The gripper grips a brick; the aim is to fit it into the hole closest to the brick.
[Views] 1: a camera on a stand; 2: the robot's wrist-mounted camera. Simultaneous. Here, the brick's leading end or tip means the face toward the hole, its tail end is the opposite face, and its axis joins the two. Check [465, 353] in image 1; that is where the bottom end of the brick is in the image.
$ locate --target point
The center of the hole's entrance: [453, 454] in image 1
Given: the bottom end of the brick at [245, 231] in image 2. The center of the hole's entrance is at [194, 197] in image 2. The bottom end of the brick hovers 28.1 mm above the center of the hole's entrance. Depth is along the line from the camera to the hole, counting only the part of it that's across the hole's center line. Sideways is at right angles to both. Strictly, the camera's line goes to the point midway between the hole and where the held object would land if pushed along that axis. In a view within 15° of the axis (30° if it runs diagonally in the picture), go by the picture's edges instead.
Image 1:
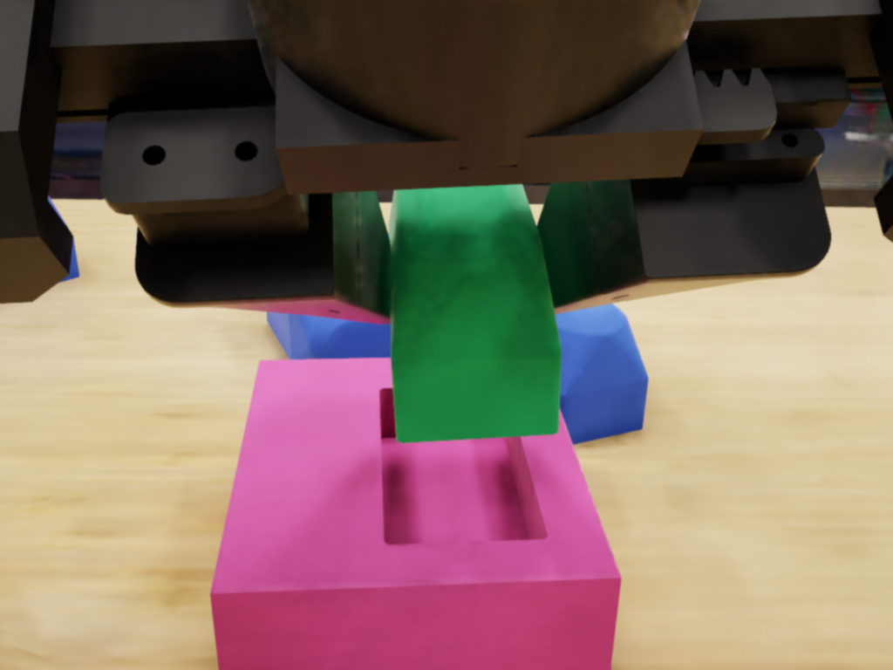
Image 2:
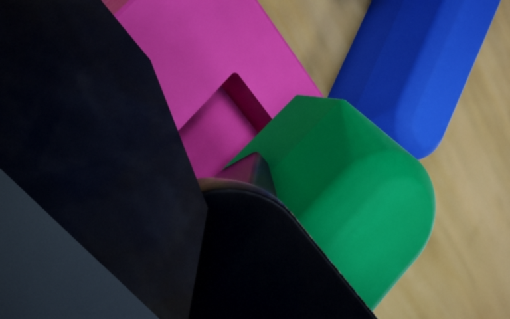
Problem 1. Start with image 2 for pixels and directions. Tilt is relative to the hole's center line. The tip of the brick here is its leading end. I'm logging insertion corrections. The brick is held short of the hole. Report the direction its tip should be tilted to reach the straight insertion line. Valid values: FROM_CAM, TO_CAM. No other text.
TO_CAM
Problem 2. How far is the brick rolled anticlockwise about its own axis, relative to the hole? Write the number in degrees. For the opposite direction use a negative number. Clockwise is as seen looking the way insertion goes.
-1
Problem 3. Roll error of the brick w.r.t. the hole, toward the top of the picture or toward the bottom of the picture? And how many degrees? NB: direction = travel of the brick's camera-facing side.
1° up
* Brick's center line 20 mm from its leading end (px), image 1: [464, 272]
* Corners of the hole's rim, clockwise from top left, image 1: [379, 388], [506, 385], [548, 539], [384, 544]
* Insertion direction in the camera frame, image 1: [-0.02, 0.90, 0.43]
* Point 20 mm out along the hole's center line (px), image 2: [230, 210]
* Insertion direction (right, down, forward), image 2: [-0.54, -0.12, 0.83]
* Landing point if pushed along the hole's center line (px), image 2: [192, 208]
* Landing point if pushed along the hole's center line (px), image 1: [462, 460]
